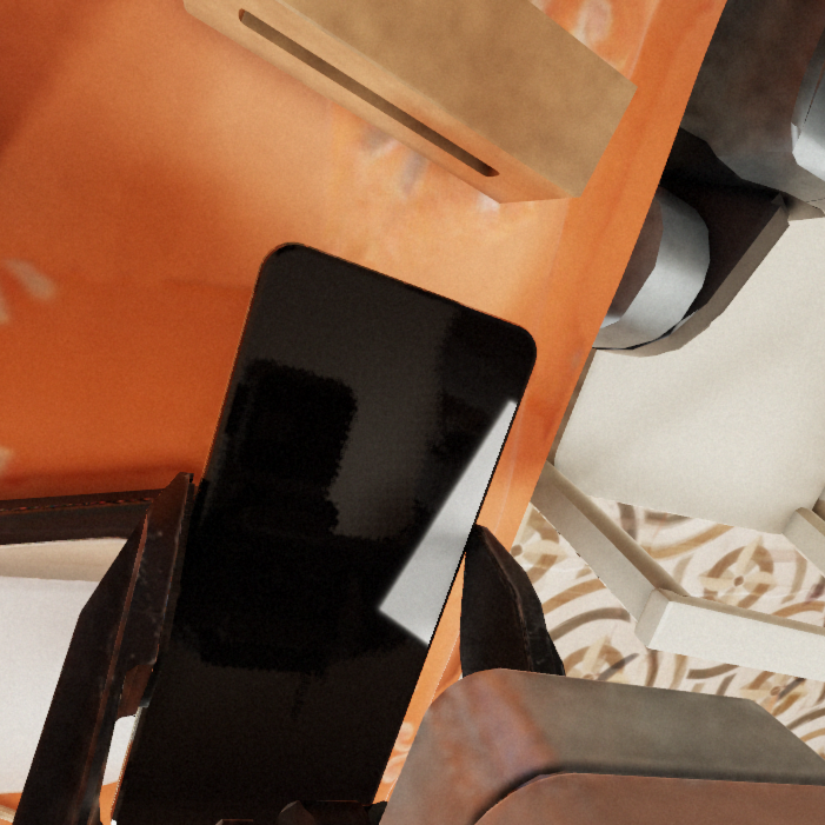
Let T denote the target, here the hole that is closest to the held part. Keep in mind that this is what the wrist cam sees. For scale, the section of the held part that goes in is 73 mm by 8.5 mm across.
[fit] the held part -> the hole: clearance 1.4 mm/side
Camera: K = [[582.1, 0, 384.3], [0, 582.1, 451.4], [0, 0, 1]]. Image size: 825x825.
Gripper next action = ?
Tilt the held part's tail end 7 deg left and 4 deg to the far side, pivoting on its leading end. Move the held part 27 mm left and 26 mm to the far side. Then push it straight in.
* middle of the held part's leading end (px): [417, 286]
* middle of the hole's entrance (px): [378, 102]
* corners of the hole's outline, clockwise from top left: [238, 5], [503, 174], [487, 177], [238, 21]
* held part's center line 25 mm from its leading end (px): [384, 385]
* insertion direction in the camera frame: [0.43, -0.87, -0.23]
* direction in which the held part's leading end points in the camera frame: [0.31, -0.93, -0.18]
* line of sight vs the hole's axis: 76 deg
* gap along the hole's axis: 38 mm
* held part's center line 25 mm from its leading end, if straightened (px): [372, 380]
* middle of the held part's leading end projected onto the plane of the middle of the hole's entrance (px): [492, 129]
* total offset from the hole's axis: 38 mm
